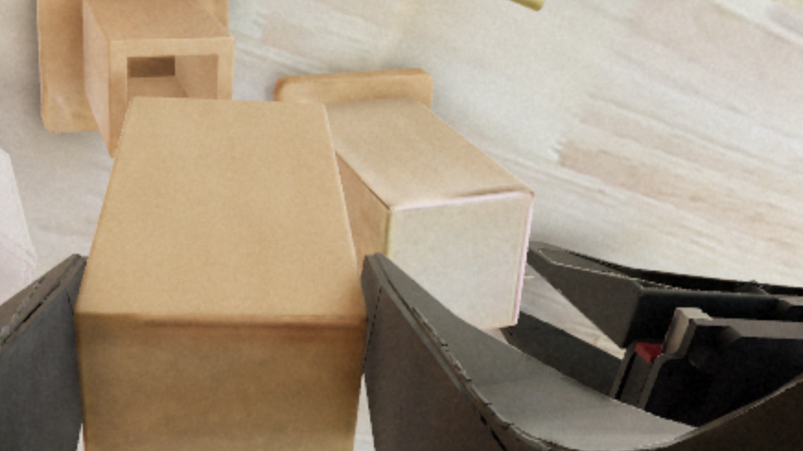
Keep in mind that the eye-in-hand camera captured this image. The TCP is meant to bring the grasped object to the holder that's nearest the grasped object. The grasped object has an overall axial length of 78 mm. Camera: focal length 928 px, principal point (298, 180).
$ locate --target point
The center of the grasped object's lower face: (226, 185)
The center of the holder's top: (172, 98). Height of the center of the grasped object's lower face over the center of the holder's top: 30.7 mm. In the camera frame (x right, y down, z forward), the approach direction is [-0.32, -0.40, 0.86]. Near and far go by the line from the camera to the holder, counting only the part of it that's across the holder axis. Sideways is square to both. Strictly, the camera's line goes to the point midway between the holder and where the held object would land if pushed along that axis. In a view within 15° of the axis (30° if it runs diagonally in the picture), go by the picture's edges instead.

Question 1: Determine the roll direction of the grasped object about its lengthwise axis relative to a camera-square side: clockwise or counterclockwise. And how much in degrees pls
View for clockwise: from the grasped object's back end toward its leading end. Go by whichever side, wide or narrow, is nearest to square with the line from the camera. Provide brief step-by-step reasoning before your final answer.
Across its leading end, its midline runs from (132, 183) to (319, 187)
Square to the camera, that would run from (132, 183) to (319, 187)
So it's rolled about 0°
Final answer: 0 degrees
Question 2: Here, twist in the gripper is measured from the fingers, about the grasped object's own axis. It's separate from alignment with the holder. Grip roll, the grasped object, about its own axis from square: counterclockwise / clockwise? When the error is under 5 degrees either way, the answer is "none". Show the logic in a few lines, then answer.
Across its leading end, its midline runs from (132, 183) to (319, 187)
Square in the fingers, that would run from (132, 185) to (319, 184)
So it's rolled about 2° clockwise
Final answer: none
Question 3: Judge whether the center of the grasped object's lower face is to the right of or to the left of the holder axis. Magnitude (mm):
Right, 0.1 mm
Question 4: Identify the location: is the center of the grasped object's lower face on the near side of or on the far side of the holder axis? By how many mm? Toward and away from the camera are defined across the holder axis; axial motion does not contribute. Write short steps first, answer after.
Leading end at (226, 185), holder at (172, 98)
Gap along the axis ≈ 30.7 mm
Pushed straight on, it lands at (196, 136)
Its miss has a component of 44.3 px to the far side
Scale that way ≈ 3.66 px/mm
Offset = 44.3 / 3.66 = 12.1 mm
Final answer: Far side, 12.1 mm
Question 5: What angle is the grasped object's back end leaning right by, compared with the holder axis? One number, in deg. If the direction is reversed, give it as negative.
-15
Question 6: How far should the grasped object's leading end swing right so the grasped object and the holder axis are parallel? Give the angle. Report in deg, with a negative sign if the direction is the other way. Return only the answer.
-15
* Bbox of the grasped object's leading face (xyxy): [129, 95, 326, 265]
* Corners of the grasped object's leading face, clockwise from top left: (129, 95), (326, 101), (313, 265), (134, 262)
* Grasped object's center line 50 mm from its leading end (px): (223, 317)
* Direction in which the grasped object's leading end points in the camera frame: [-0.06, -0.47, 0.88]
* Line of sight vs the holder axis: 22 degrees
